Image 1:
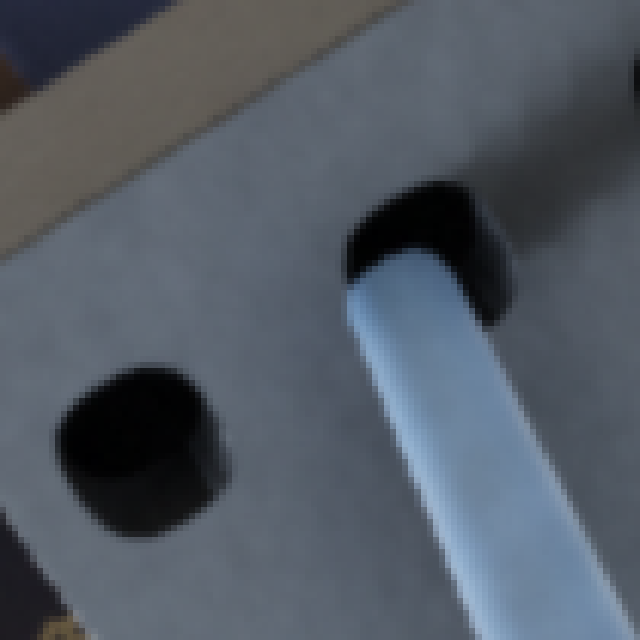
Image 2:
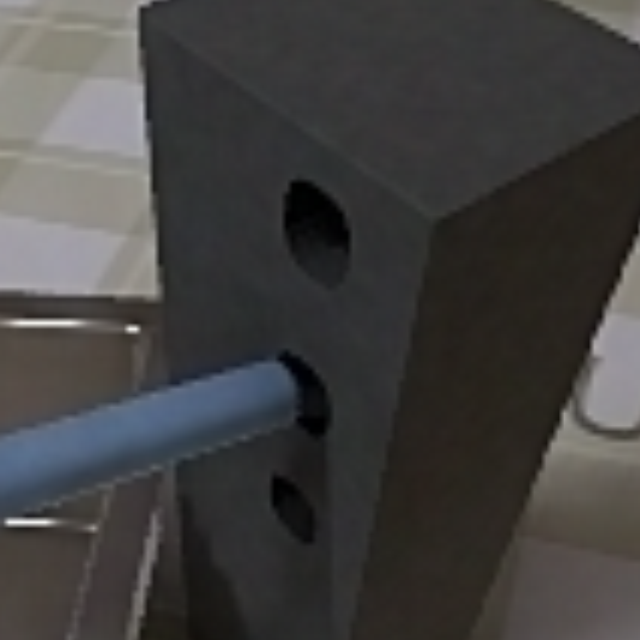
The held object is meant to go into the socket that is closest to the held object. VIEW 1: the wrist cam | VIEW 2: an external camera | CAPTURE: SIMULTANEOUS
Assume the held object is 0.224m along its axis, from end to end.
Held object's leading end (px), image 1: (402, 297)
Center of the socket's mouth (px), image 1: (432, 269)
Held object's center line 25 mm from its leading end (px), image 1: (518, 552)
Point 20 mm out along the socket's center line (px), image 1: (515, 376)
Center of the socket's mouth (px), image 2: (302, 395)
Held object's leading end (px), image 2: (290, 389)
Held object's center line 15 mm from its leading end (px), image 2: (123, 441)
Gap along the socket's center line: 1.6 mm
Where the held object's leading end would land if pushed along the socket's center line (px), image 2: (304, 380)
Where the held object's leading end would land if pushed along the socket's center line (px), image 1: (397, 289)
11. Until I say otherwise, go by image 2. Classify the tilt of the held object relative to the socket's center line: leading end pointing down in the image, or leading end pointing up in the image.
Down
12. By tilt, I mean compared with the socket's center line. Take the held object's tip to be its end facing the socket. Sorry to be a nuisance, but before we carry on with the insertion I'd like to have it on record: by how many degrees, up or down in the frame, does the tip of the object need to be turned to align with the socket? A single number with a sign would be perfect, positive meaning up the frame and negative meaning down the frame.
+11°
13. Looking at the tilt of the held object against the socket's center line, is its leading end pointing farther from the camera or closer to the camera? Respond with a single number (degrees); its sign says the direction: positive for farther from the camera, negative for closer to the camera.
-3
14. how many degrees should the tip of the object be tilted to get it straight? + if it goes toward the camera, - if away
-3°
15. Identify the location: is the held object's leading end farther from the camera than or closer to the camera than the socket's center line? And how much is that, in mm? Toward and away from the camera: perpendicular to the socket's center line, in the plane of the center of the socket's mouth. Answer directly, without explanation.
Closer, 1.5 mm
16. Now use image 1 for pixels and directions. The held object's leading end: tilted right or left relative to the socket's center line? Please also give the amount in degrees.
Left, 1°
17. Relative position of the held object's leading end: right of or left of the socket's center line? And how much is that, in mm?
Left, 1.6 mm
